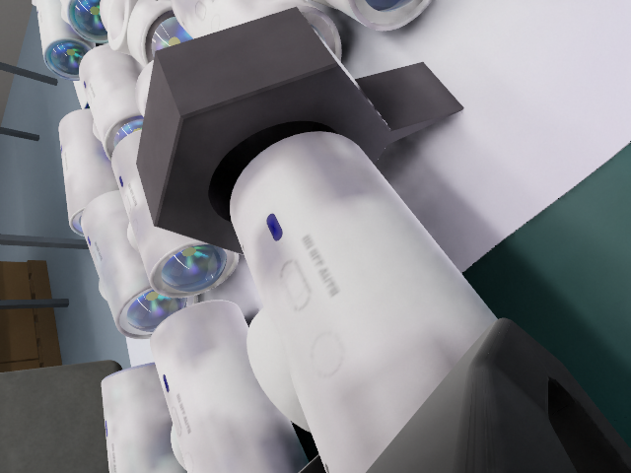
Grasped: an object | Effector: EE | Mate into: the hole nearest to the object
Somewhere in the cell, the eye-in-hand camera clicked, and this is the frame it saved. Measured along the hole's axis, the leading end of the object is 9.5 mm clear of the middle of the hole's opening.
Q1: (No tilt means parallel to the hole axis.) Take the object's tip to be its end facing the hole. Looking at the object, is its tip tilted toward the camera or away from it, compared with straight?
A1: away
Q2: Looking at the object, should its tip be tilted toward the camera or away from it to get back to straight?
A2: toward
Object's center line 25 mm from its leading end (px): (331, 248)
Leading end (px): (301, 194)
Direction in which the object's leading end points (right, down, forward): [-0.37, -0.68, 0.64]
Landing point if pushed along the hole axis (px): (290, 173)
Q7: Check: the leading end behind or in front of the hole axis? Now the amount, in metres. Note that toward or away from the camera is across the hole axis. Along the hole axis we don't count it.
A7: 0.000 m
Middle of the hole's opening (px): (280, 179)
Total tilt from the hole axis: 10.9 degrees
